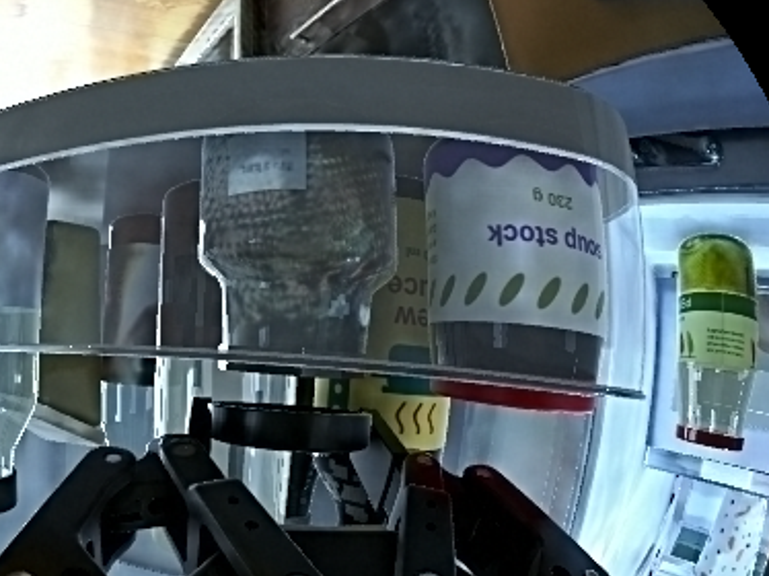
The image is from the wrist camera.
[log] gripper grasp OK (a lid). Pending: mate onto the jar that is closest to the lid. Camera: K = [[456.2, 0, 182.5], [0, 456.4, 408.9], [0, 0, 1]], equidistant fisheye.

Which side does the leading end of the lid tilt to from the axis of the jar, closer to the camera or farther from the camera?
Farther
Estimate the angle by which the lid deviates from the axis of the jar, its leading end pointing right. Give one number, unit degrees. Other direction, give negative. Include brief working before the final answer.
Leading end at (289, 407)
10 mm back along its center line: (287, 435)
If it were straight, that would be at (286, 435)
The difference has a component of 0.4 px right
At about 2.79 px/mm, that's 0.4 / 2.79 = 0.1 mm
Its tail end leans asin(0.1 / 10) = 1° that way, so its leading end points left
=> -1
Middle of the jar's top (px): (292, 372)
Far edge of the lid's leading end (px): (289, 404)
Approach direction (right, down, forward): [0.05, -0.99, -0.14]
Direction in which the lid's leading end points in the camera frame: [0.06, -1.00, -0.06]
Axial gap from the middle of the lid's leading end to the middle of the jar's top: 12.2 mm
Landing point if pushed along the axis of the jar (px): (292, 372)
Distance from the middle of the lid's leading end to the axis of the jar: 0.3 mm
